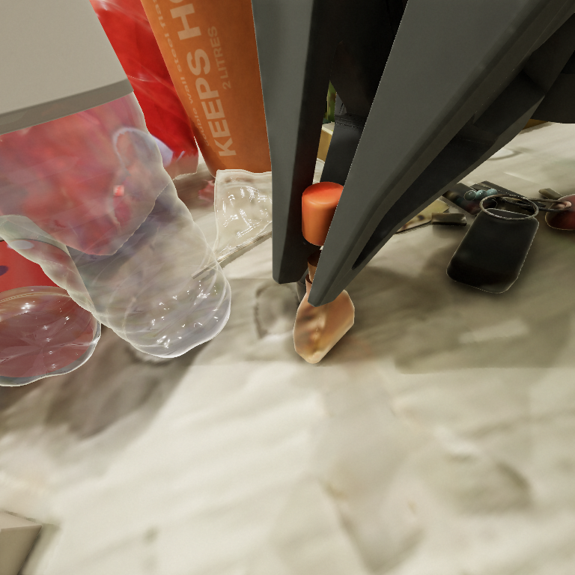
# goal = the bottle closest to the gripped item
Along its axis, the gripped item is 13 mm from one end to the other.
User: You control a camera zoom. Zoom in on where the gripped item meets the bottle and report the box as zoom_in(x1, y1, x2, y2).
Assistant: zoom_in(250, 160, 400, 310)
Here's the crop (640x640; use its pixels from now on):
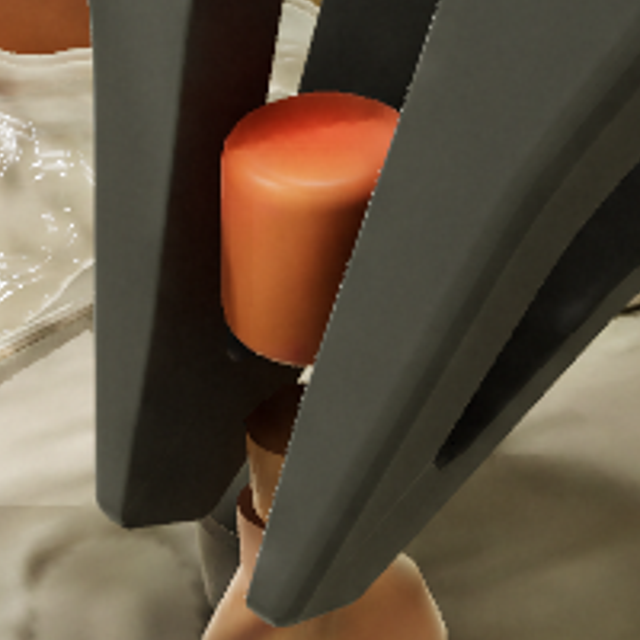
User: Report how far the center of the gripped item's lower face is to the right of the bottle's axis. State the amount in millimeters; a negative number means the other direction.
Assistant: +1
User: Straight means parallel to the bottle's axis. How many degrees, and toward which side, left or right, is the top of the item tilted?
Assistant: 4 degrees, right
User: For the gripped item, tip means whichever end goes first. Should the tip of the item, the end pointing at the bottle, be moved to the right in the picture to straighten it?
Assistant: Yes
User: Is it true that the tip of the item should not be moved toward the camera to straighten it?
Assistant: No
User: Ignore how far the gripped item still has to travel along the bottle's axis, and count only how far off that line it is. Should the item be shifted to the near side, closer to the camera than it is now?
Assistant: No
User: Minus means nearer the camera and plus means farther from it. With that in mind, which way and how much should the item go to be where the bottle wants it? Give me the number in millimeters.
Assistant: +4 mm
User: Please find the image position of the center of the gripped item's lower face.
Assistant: (312, 313)
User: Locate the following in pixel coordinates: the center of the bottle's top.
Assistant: (301, 418)
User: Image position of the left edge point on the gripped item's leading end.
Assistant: (222, 316)
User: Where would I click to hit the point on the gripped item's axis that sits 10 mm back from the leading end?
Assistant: (318, 186)
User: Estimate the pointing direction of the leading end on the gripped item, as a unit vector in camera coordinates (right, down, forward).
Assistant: [0.08, 0.61, 0.79]
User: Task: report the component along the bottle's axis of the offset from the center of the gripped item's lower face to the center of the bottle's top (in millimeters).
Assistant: 13 mm
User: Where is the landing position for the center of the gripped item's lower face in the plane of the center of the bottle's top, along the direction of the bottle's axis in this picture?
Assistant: (318, 448)
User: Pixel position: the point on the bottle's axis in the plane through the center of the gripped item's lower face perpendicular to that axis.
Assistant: (293, 284)
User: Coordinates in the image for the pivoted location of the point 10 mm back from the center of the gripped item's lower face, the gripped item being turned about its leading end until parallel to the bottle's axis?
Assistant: (307, 181)
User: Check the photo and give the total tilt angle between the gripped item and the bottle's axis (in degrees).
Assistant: 5°
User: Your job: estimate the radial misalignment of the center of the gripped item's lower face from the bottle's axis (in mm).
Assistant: 4 mm
